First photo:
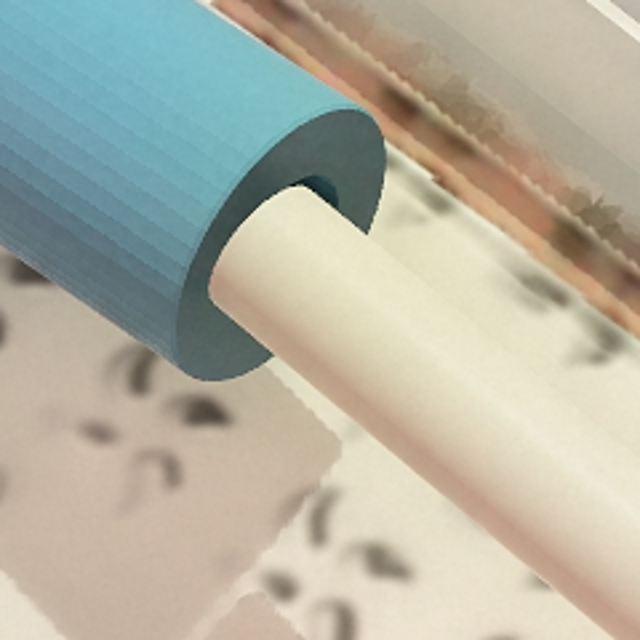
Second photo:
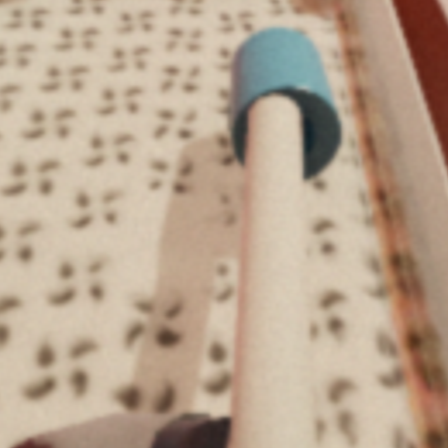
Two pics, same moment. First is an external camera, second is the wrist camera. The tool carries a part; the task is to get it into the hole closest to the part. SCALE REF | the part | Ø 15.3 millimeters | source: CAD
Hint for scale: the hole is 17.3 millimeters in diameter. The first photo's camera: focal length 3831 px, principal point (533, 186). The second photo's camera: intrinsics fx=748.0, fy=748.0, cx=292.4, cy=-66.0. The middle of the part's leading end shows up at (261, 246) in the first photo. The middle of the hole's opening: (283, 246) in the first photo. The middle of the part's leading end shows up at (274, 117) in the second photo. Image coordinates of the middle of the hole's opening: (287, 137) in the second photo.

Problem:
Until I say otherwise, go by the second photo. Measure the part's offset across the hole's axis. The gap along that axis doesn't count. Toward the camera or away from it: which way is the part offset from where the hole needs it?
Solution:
Toward

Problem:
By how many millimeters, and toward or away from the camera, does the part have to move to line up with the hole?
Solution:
8.7 mm away from the camera.

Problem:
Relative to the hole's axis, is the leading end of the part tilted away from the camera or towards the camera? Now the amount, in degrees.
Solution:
towards, 5.0°

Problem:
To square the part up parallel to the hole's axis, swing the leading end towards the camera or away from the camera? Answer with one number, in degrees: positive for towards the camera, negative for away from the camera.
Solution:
-5.0
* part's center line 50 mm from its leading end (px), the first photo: (620, 543)
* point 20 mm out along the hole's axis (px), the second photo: (293, 174)
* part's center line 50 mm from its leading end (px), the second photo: (273, 241)
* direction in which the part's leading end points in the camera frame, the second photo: [-0.02, -0.35, 0.94]
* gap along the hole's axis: 2.5 mm
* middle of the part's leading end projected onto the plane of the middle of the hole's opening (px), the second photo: (274, 113)
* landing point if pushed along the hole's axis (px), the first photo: (244, 234)
